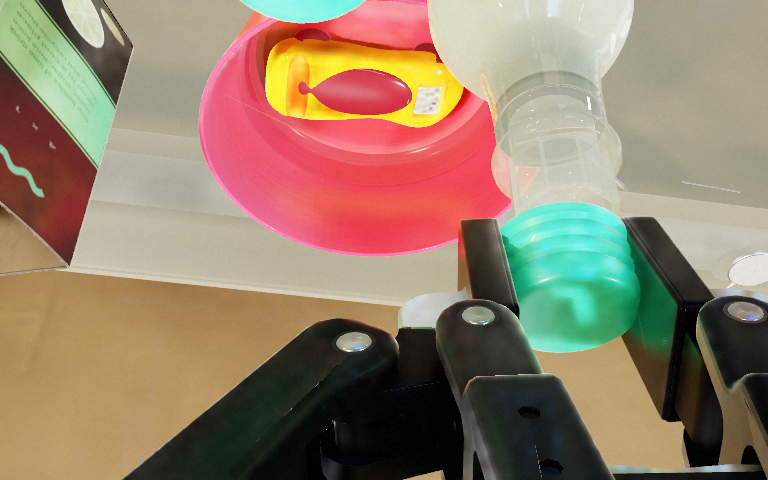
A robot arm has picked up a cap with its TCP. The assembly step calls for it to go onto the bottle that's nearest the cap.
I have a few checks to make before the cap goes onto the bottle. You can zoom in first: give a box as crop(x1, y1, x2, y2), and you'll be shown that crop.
crop(430, 120, 680, 370)
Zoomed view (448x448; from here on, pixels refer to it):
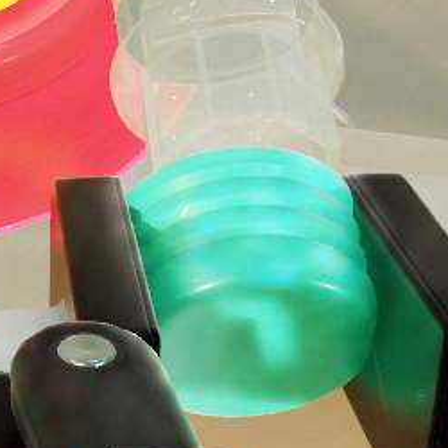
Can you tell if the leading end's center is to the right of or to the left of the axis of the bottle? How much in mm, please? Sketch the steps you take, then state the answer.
Leading end at (229, 222), bottle at (245, 178)
Gap along the axis ≈ 2.3 mm
Pushed straight on, it lands at (226, 205)
Its miss has a component of 22.3 px left
Scale that way ≈ 9.67 px/mm
Offset = 22.3 / 9.67 = 2.3 mm
Answer: 2.3 mm left
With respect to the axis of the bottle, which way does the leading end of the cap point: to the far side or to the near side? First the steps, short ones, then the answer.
If it were straight, the cap would be seen about 50° from end-on
It's seen about 52° from end-on
Its rear end leans 52 - 50 = 2° to the far side, so its leading end points to the near side
Answer: near side
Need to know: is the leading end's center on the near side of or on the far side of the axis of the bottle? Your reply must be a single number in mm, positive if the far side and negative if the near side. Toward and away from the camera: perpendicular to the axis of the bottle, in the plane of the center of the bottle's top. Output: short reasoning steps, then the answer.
Leading end at (229, 222), bottle at (245, 178)
Gap along the axis ≈ 2.3 mm
Pushed straight on, it lands at (226, 205)
Its miss has a component of 23.5 px to the far side
Scale that way ≈ 6.24 px/mm
Offset = 23.5 / 6.24 = 3.8 mm
Answer: 3.8
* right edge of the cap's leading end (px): (355, 201)
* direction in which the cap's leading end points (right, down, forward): [-0.01, -0.78, 0.63]
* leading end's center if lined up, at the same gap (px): (247, 195)
